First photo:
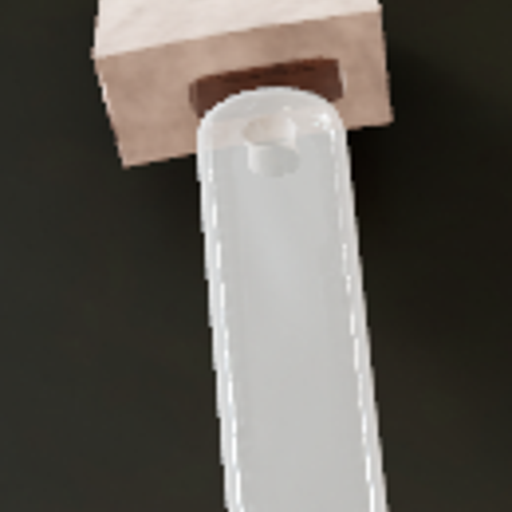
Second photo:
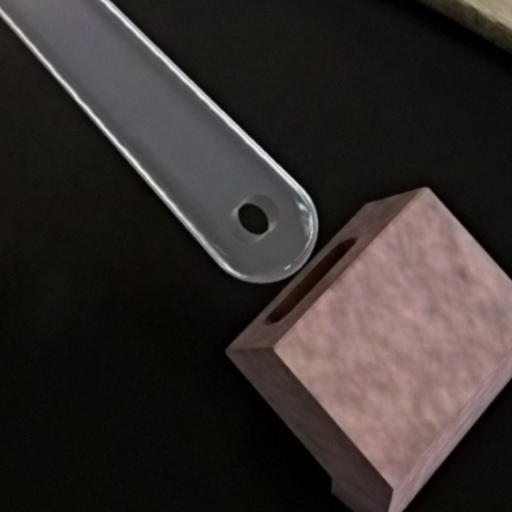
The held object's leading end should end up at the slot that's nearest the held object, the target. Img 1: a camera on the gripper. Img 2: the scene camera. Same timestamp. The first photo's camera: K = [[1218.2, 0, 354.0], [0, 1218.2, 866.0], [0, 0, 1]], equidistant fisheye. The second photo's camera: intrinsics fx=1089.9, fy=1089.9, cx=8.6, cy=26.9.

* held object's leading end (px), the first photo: (266, 98)
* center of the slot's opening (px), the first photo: (267, 89)
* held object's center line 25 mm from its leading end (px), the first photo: (278, 204)
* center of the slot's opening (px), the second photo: (310, 280)
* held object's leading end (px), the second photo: (300, 267)
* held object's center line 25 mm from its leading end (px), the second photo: (204, 168)
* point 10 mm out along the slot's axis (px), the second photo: (274, 238)
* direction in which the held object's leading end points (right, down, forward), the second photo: [0.66, 0.70, -0.28]
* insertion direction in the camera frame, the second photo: [0.65, 0.75, -0.10]
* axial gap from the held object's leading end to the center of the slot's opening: 2.9 mm
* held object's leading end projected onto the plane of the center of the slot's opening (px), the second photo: (311, 279)
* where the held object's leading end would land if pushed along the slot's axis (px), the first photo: (265, 90)
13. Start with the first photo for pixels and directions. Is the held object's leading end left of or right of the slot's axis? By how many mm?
0.2 mm left
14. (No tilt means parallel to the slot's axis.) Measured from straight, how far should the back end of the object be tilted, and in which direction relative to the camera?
11°, toward the camera
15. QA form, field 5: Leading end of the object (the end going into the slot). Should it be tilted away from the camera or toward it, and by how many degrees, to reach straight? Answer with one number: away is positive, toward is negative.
11°
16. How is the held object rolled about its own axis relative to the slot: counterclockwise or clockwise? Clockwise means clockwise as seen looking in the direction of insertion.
clockwise
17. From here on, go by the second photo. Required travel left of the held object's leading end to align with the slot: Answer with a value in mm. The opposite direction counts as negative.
0.2
